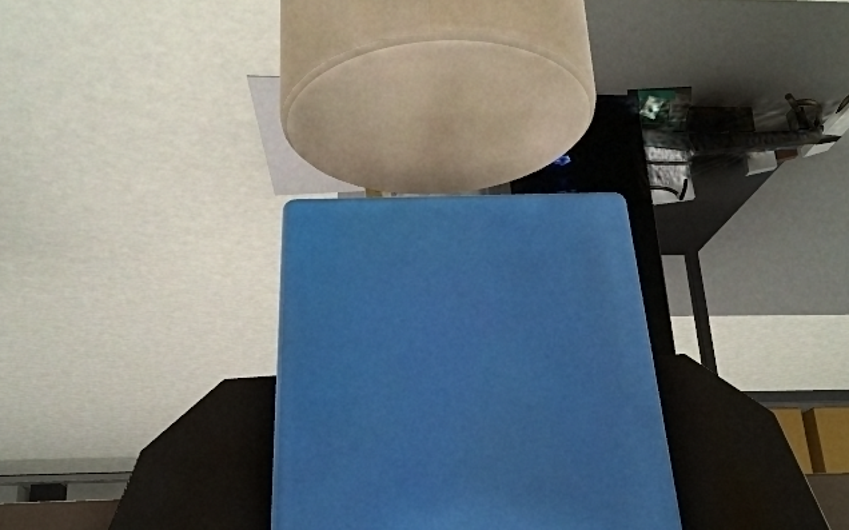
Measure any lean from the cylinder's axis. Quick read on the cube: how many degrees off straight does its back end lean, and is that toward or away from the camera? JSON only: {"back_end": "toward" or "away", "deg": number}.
{"back_end": "toward", "deg": 8}
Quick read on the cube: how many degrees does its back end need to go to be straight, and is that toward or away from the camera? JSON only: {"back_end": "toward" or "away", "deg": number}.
{"back_end": "away", "deg": 8}
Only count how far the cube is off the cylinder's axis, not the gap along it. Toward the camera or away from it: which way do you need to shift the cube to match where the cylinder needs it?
Toward
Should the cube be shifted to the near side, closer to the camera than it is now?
Yes
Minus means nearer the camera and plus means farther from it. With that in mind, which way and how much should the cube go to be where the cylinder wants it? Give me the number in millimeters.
-1.8 mm
